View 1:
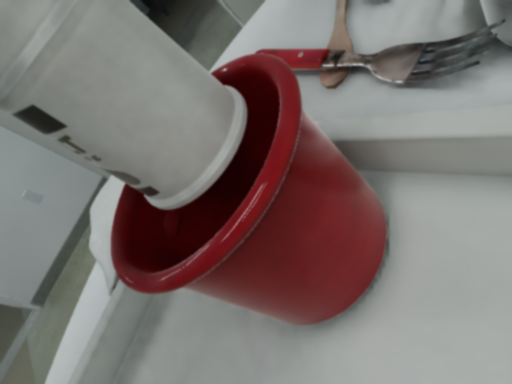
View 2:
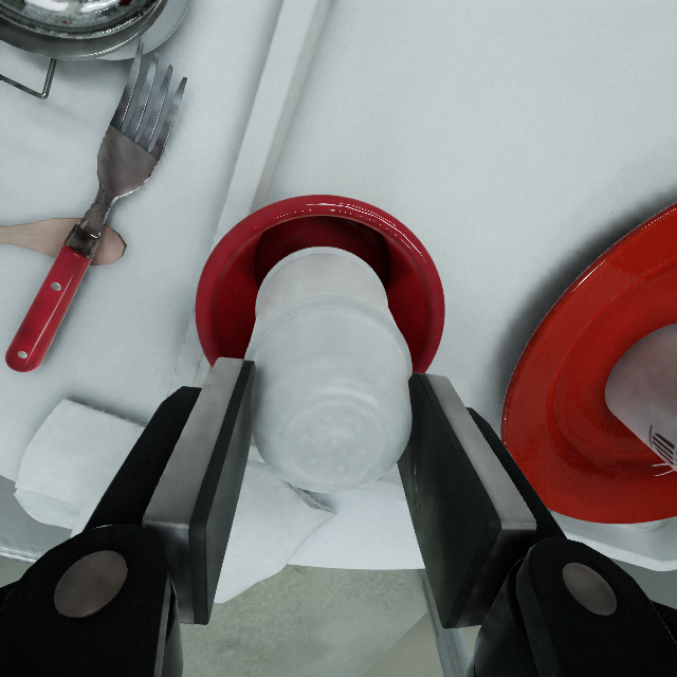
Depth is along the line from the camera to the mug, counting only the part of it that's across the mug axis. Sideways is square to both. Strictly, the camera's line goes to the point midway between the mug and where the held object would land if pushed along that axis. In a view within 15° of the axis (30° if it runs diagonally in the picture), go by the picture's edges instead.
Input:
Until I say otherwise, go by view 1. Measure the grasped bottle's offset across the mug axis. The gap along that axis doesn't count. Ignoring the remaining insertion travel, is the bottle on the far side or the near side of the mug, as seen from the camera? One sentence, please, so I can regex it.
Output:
It is on the near side.
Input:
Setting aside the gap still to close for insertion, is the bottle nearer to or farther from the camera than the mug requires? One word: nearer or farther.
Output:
nearer
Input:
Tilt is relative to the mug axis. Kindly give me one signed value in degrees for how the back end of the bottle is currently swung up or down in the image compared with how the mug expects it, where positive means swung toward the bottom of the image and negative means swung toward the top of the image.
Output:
-2°
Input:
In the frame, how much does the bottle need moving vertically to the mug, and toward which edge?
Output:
4.2 mm, toward the bottom edge
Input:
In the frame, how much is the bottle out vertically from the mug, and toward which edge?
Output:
4.2 mm, toward the top edge
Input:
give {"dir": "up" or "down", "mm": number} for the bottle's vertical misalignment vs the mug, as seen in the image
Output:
{"dir": "up", "mm": 4.2}
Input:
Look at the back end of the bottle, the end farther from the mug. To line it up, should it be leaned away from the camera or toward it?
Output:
Away
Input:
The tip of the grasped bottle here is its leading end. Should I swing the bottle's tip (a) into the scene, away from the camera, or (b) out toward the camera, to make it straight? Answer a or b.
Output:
b
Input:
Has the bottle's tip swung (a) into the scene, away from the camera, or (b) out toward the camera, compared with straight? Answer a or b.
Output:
a
